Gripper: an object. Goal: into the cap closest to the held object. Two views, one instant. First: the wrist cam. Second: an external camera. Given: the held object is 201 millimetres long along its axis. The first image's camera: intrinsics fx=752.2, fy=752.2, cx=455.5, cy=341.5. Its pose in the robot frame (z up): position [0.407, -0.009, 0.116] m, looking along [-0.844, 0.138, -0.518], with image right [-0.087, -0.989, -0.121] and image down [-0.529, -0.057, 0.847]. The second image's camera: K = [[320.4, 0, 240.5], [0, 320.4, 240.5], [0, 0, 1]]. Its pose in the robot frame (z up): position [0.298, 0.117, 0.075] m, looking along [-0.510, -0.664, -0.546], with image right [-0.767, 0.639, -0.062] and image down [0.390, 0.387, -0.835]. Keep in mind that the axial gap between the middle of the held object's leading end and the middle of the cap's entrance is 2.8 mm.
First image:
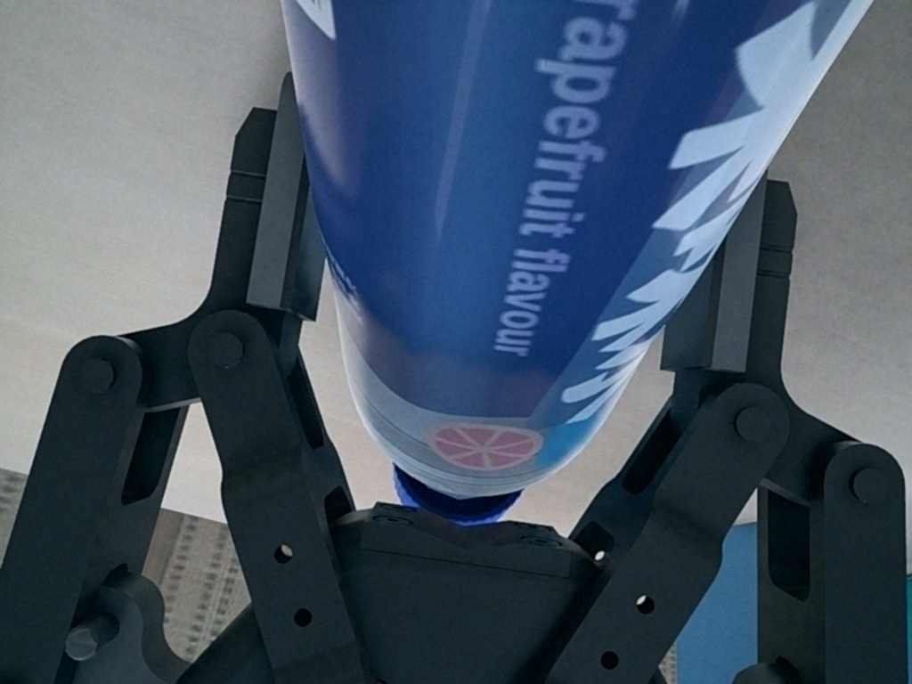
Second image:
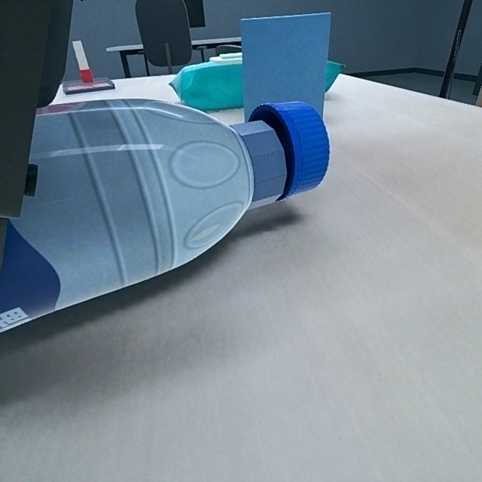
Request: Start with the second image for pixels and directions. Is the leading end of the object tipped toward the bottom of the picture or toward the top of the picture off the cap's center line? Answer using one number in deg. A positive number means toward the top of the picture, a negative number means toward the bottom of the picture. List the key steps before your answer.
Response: Leading end at x=262, y=163
50 mm back along its center line: x=149, y=188
If it were straight, that would be at x=147, y=187
The difference has a component of 1.4 px toward the bottom of the picture
At about 2.75 px/mm, that's 1.4 / 2.75 = 0.5 mm
Its rear end leans asin(0.5 / 50) = 1° that way, so its leading end points toward the top of the picture
Final answer: 1

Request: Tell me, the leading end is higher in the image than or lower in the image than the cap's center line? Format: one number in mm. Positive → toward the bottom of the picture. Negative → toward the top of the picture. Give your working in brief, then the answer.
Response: Leading end at x=262, y=163, cap at x=267, y=155
Gap along the axis ≈ 2.8 mm
Pushed straight in, it lands at x=267, y=161
Its miss has a component of 6.7 px toward the bottom of the picture
Scale that way ≈ 2.36 px/mm
Offset = 6.7 / 2.36 = 2.8 mm
Final answer: 2.8

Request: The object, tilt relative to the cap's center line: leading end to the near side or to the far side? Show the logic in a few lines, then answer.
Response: If it were straight, the object would be seen about 61° from end-on
It's seen about 58° from end-on
Its rear end leans 61 - 58 = 3° to the near side, so its leading end points to the far side
Final answer: Far side
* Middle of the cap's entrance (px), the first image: x=462, y=453
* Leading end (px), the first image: x=464, y=440
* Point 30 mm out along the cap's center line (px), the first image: x=477, y=412
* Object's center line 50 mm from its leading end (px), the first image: x=480, y=361
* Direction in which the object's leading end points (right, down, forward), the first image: [-0.06, 0.48, 0.88]
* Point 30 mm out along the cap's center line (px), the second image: x=203, y=168
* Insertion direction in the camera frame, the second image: [0.89, -0.28, 0.37]
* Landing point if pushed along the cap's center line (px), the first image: x=463, y=443
